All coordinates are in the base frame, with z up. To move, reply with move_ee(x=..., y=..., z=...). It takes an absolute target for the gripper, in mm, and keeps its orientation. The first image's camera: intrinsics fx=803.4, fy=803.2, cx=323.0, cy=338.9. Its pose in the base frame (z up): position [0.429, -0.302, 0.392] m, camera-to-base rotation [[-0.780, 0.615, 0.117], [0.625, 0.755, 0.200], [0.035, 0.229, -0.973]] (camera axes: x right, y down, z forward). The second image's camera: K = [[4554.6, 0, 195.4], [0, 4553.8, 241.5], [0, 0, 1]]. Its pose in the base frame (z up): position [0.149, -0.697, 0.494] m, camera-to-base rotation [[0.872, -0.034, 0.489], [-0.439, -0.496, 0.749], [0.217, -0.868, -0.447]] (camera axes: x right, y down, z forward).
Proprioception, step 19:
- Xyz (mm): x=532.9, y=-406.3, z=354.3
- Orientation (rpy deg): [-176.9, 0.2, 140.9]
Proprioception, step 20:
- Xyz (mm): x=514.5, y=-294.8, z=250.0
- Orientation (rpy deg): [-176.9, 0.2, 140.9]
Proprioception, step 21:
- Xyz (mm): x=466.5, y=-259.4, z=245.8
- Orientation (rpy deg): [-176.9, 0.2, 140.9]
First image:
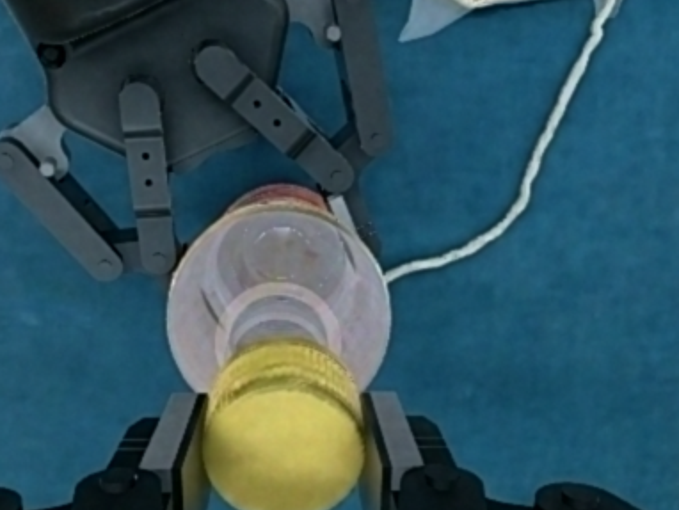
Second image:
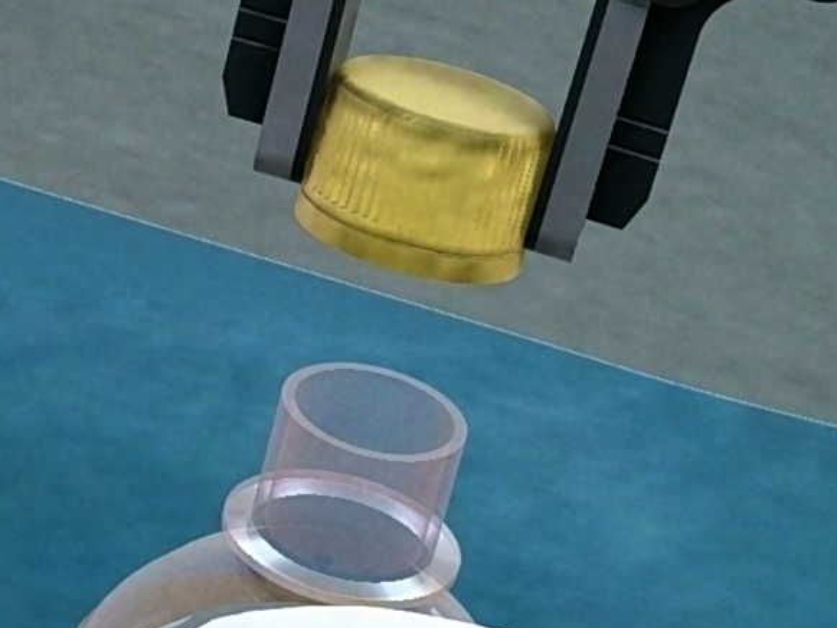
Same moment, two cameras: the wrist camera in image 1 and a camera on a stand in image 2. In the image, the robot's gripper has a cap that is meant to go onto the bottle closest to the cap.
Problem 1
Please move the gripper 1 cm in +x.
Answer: move_ee(x=476.5, y=-259.4, z=245.8)
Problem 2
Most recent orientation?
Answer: [-176.9, 0.2, 140.9]
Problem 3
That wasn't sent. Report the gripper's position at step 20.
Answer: x=514.5, y=-294.8, z=250.0
